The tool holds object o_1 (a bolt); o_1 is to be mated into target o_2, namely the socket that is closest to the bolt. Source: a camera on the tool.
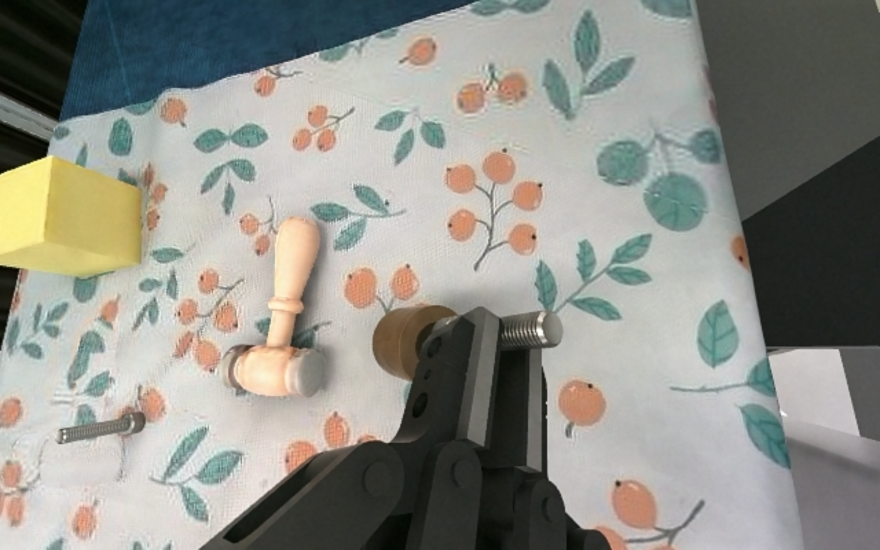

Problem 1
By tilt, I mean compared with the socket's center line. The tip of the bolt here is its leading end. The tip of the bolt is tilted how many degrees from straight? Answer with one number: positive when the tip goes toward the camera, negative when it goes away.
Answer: +2°
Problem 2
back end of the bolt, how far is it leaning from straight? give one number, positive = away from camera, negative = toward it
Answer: +2°
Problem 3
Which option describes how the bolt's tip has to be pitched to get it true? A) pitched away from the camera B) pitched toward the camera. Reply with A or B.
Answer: A
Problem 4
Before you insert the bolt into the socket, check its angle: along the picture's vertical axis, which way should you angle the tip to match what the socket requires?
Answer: Up
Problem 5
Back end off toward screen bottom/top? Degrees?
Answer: Toward screen top, 6°
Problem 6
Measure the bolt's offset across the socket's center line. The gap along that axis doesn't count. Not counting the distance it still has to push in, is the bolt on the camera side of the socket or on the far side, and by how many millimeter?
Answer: On the camera side, 9.0 mm.
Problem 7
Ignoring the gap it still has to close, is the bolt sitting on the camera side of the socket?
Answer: Yes
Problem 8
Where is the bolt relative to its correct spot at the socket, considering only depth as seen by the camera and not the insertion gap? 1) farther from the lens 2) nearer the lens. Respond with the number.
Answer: 2
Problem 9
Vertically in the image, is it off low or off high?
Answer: High
